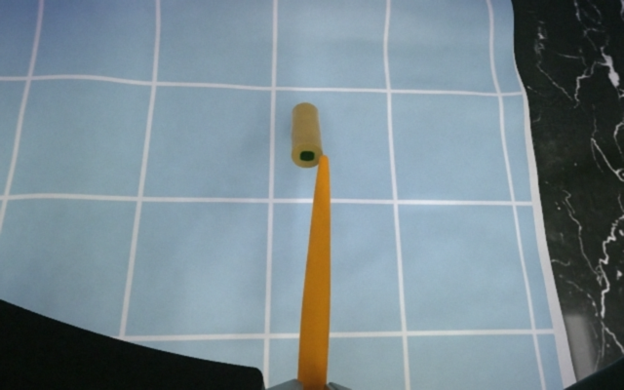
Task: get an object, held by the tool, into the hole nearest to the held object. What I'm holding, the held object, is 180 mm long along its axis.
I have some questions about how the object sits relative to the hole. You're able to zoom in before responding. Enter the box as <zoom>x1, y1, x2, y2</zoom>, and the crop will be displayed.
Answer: <zoom>270, 100, 370, 200</zoom>
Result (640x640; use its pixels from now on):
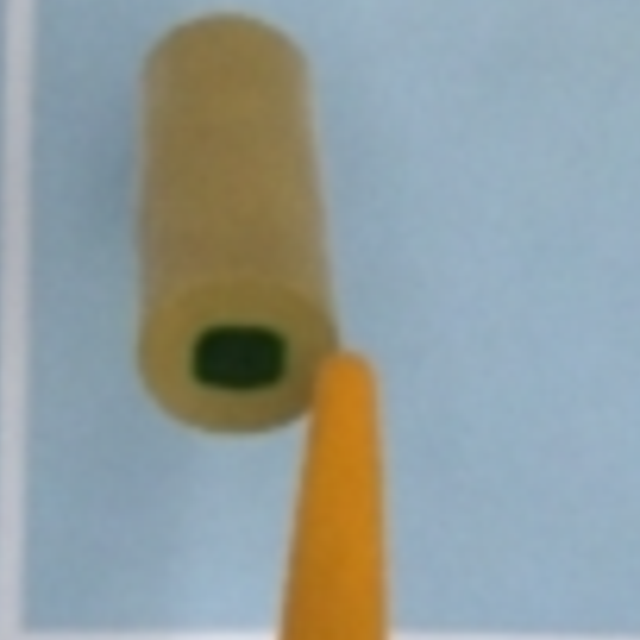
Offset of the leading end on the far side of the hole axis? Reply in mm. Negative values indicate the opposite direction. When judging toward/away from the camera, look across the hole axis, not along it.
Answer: -4.6
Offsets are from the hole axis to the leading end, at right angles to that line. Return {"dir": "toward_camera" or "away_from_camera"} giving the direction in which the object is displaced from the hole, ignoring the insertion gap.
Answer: {"dir": "toward_camera"}
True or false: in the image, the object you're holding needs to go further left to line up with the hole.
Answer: True
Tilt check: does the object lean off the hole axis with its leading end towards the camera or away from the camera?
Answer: towards
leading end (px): [347, 359]
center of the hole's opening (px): [239, 359]
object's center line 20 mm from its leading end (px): [336, 558]
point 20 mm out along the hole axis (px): [248, 537]
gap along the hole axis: 6.6 mm
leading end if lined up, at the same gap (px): [242, 415]
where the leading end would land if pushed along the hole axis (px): [341, 304]
